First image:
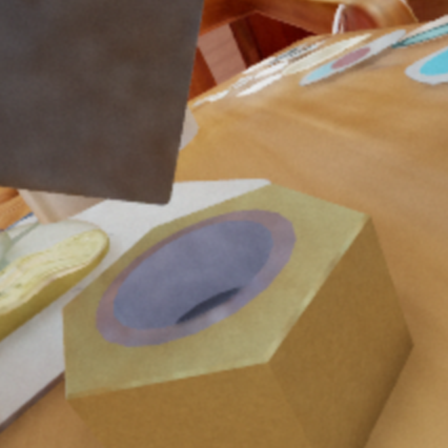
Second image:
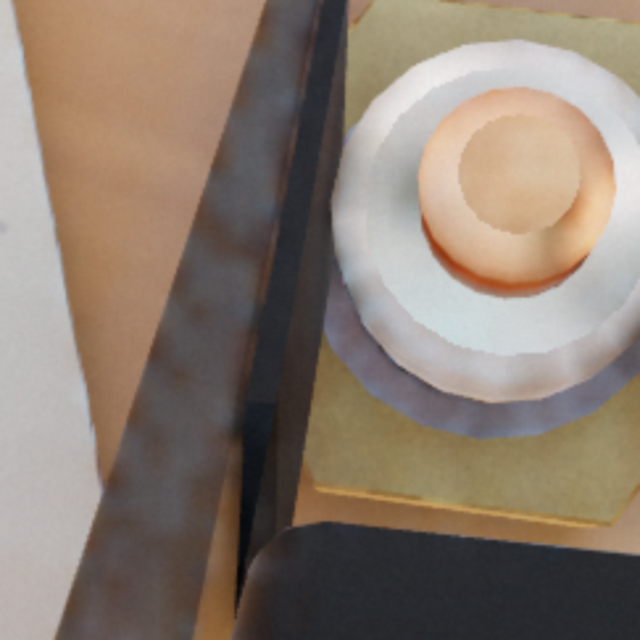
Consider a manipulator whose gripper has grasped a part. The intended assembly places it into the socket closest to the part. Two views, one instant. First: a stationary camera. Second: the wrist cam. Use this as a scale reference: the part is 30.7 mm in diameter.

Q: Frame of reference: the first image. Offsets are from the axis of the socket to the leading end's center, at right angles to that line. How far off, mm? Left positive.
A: 2.7 mm
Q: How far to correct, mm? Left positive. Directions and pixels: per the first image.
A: -2.7 mm
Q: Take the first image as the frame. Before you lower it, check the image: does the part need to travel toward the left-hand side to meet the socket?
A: No
